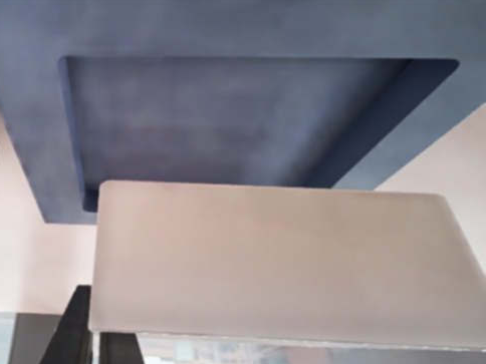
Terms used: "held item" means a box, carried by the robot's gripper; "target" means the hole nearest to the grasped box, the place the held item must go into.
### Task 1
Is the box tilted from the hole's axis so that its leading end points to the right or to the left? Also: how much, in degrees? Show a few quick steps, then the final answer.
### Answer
Leading end at (223, 230)
30 mm back along its center line: (235, 330)
If it were straight, that would be at (237, 329)
The difference has a component of 2.6 px to the left
At about 3.54 px/mm, that's 2.6 / 3.54 = 0.7 mm
Its tail end leans asin(0.7 / 30) = 1° that way, so its leading end points to the right
=> 1 degree right
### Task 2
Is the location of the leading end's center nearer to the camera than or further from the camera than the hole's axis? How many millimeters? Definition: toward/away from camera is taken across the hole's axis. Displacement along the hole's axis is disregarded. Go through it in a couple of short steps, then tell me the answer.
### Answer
Leading end at (223, 230), hole at (211, 160)
Gap along the axis ≈ 14.0 mm
Pushed straight in, it lands at (217, 193)
Its miss has a component of 32.9 px further from the camera
Scale that way ≈ 1.39 px/mm
Offset = 32.9 / 1.39 = 23.7 mm
=> 23.7 mm further
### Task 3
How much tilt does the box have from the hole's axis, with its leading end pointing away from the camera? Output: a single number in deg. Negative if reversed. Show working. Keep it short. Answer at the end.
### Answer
If it were straight, the box would be seen about 70° from end-on
It's seen about 75° from end-on
Its tail end leans 75 - 70 = 5° further from the camera, so its leading end points nearer to the camera
=> -5
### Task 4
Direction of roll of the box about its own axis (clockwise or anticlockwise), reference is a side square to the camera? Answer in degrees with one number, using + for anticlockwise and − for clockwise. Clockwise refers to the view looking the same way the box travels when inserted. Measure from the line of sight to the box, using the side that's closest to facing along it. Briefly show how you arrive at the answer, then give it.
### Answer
Across its leading end, its midline runs from (100, 225) to (347, 236)
Square to the camera, that would run from (105, 235) to (365, 225)
So it's rolled about 18° clockwise
=> -18
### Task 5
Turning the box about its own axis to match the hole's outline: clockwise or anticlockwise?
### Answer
Anticlockwise
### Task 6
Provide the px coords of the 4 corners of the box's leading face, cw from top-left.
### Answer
(100, 178), (451, 192), (291, 259), (100, 251)
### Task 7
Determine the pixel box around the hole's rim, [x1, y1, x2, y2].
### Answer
[55, 54, 467, 219]
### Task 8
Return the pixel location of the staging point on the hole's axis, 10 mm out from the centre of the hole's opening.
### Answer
(216, 189)
